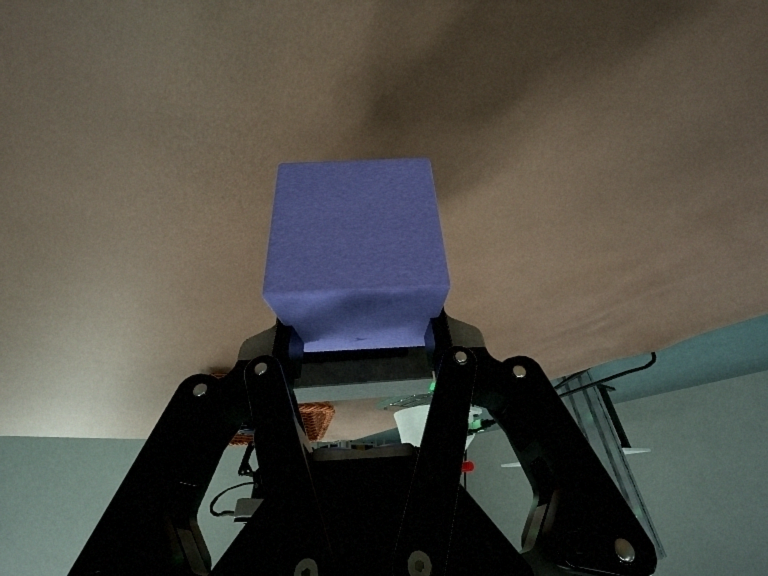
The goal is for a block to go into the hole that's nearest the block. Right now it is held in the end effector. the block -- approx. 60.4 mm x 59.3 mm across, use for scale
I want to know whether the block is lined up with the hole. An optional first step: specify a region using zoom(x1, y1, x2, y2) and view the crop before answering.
zoom(220, 140, 530, 450)
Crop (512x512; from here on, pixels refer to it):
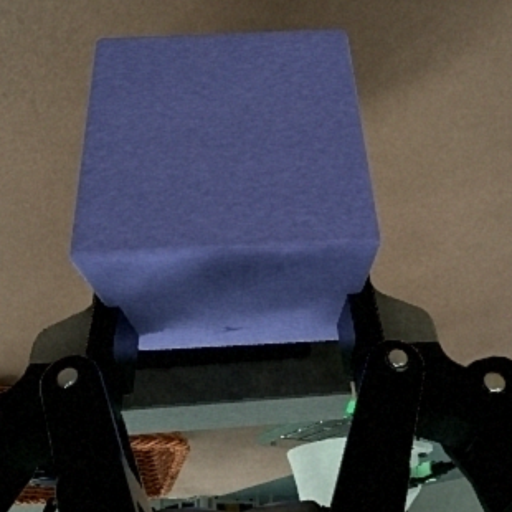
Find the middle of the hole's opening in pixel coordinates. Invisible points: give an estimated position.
(215, 281)
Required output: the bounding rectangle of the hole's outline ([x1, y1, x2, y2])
[121, 206, 311, 370]
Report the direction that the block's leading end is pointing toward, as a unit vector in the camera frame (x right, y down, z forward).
[0.00, 0.45, 0.89]
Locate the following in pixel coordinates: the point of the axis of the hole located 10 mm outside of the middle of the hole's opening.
(212, 267)
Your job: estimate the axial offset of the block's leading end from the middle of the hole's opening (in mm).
20.7
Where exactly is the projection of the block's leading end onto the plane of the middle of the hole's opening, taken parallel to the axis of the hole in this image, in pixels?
(242, 285)
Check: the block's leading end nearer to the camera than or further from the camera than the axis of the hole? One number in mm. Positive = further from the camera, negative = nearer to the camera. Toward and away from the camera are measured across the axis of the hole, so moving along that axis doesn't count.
-3.7
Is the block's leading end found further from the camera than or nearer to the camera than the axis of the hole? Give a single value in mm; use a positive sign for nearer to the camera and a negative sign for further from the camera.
+3.7
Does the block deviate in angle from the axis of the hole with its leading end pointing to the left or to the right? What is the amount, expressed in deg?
0.2° left
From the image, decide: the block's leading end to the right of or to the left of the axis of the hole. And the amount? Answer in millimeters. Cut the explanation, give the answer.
9.0 mm right
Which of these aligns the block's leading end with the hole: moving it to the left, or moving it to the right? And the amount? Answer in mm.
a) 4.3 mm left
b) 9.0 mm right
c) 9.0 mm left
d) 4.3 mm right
c
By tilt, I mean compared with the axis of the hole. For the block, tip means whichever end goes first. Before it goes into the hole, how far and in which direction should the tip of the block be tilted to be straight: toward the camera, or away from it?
5.6° toward the camera
